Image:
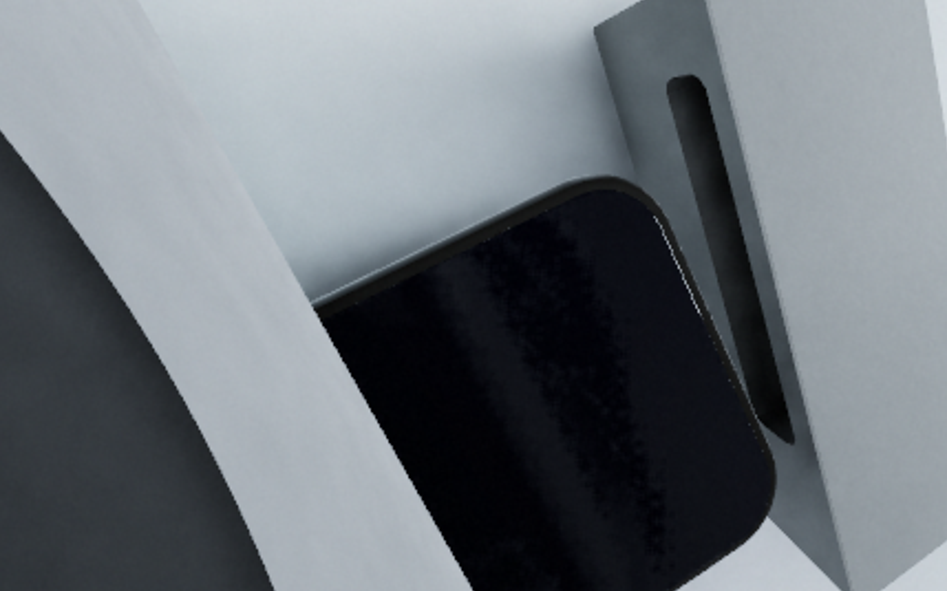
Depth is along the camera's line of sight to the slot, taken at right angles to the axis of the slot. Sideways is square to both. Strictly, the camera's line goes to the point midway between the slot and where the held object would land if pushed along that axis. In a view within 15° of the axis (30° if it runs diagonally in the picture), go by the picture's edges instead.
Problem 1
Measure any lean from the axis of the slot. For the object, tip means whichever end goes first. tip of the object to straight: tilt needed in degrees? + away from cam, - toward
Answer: +6°
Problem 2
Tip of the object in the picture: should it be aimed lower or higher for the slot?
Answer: lower
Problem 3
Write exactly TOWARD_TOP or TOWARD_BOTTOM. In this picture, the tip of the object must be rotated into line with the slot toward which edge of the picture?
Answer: TOWARD_BOTTOM
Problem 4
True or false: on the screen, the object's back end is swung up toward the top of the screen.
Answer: False
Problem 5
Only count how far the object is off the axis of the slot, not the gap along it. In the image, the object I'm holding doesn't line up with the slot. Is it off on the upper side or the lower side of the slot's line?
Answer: lower
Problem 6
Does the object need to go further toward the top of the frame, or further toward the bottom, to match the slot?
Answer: Further toward the top
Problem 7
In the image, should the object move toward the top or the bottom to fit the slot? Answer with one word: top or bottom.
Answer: top
